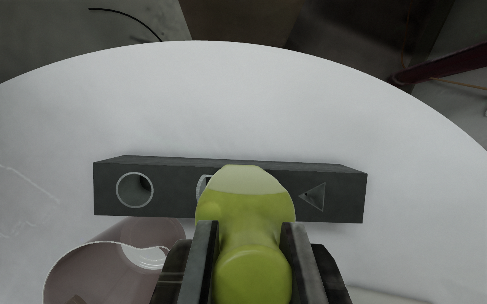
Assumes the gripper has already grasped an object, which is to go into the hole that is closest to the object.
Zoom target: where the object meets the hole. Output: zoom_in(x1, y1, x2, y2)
zoom_in(140, 84, 360, 304)
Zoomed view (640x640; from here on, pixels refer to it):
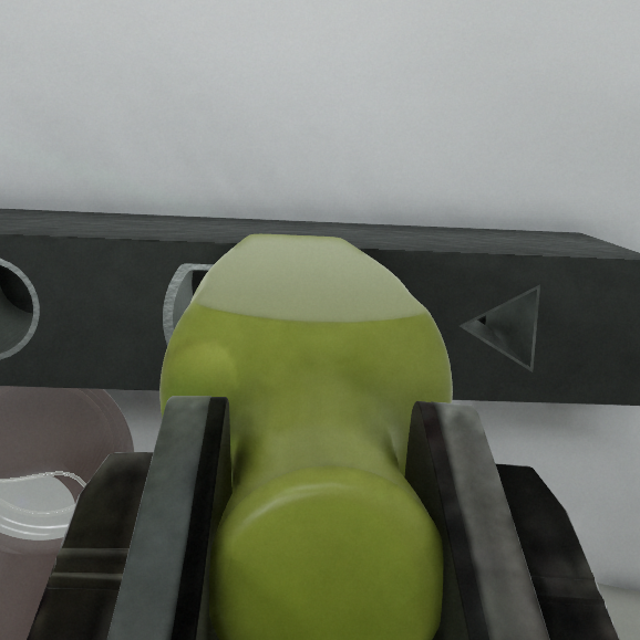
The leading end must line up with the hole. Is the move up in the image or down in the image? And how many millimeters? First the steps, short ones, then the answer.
Leading end at (294, 276), hole at (251, 318)
Gap along the axis ≈ 2.1 mm
Pushed straight in, it lands at (293, 274)
Its miss has a component of 43.9 px up in the image
Scale that way ≈ 3.61 px/mm
Offset = 43.9 / 3.61 = 12.2 mm
Answer: Down, 12.2 mm
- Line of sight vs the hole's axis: 17 deg
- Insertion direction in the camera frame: [-0.04, -0.10, 0.99]
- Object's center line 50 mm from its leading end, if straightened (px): (300, 334)
